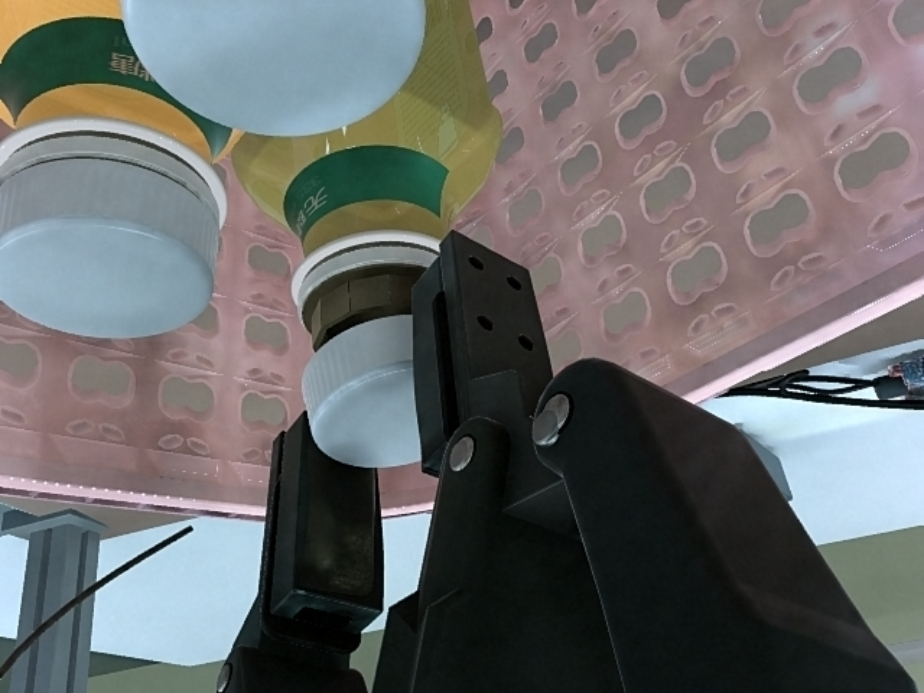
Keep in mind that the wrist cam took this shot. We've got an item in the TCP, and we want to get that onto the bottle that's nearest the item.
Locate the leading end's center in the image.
(390, 373)
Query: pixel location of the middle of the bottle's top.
(386, 345)
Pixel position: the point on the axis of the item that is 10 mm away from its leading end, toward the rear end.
(399, 410)
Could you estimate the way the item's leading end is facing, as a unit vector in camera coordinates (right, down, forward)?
[-0.25, -0.76, 0.60]
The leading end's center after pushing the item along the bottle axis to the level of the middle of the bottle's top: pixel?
(387, 339)
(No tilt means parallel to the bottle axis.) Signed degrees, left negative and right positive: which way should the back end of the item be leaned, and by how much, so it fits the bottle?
-6°
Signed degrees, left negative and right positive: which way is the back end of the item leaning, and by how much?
+6°
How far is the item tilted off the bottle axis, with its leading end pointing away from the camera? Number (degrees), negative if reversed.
9
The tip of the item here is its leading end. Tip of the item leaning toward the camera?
No
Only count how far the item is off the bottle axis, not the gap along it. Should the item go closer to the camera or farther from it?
Farther
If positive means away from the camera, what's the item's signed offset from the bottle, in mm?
-2.7 mm
